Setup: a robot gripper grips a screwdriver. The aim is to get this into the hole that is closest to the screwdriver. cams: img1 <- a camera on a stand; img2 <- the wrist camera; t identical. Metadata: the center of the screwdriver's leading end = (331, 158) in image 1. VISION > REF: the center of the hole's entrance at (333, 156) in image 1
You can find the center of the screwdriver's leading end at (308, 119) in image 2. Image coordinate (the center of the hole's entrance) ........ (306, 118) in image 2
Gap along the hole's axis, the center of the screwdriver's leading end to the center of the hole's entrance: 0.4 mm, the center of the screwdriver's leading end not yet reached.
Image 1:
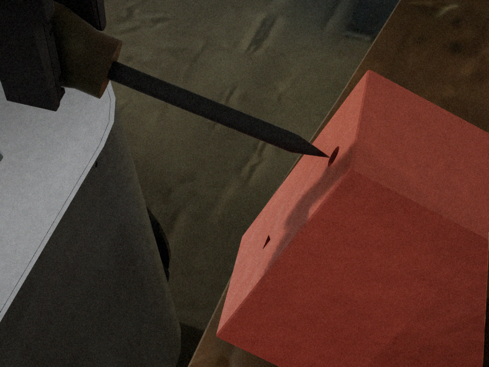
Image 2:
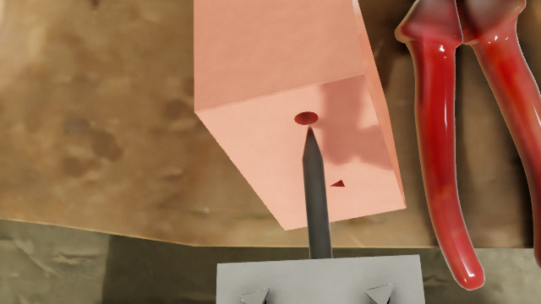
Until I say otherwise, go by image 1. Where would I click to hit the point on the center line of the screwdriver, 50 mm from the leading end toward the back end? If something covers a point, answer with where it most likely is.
(177, 96)
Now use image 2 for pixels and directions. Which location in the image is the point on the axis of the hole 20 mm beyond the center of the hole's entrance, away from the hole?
(313, 179)
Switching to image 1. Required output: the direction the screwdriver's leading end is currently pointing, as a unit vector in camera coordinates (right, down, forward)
[0.93, 0.37, 0.03]
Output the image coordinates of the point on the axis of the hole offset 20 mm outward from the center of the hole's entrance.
(275, 126)
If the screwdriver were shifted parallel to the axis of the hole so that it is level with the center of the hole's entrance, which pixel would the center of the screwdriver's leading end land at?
(332, 158)
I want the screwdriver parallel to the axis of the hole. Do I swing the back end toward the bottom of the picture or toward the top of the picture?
up
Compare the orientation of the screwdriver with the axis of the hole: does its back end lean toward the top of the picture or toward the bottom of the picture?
down
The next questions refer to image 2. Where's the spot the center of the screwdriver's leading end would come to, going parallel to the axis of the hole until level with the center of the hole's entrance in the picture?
(308, 118)
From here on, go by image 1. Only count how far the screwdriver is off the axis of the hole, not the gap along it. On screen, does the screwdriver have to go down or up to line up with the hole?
Up
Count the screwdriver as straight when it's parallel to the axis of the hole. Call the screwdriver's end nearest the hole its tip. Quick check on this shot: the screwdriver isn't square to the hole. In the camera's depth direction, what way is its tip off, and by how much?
Toward the camera, 8°
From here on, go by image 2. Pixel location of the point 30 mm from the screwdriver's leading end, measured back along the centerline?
(318, 221)
